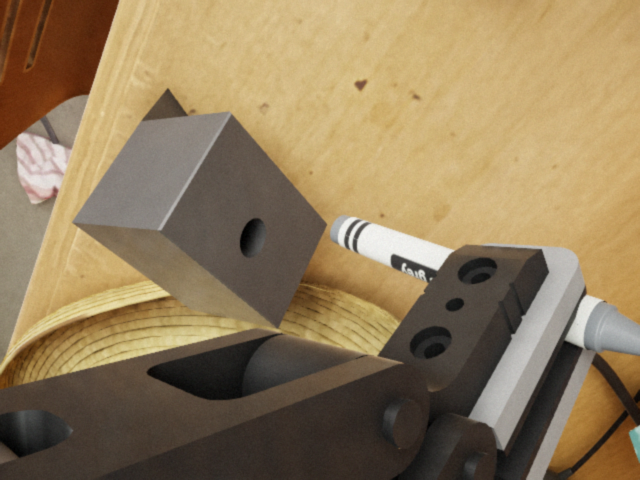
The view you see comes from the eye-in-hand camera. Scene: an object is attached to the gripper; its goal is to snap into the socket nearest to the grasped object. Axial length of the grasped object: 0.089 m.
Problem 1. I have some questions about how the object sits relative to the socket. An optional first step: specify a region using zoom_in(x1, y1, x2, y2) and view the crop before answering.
zoom_in(200, 70, 510, 380)
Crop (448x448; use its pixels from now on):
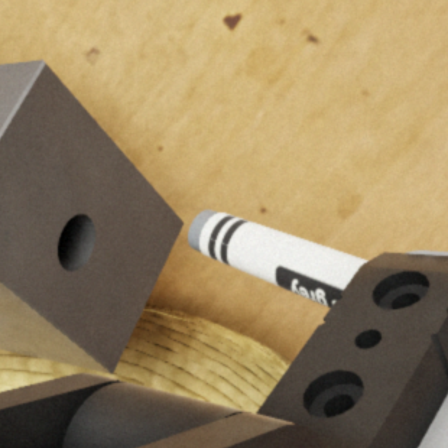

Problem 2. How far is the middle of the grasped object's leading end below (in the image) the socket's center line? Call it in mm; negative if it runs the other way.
-4.5

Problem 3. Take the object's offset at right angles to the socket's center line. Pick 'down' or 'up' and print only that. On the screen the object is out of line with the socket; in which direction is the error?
up

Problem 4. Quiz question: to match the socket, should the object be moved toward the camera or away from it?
Toward it

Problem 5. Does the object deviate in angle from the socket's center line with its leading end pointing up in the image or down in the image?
up

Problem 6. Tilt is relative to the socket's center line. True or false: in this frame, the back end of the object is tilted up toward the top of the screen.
False

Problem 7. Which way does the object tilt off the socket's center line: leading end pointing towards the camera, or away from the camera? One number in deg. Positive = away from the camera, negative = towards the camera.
17
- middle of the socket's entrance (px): [76, 242]
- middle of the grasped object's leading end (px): [200, 228]
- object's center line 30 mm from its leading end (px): [304, 267]
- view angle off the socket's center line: 44 degrees
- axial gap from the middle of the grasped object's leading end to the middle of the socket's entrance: 27.4 mm
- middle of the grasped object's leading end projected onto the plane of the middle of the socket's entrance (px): [96, 222]
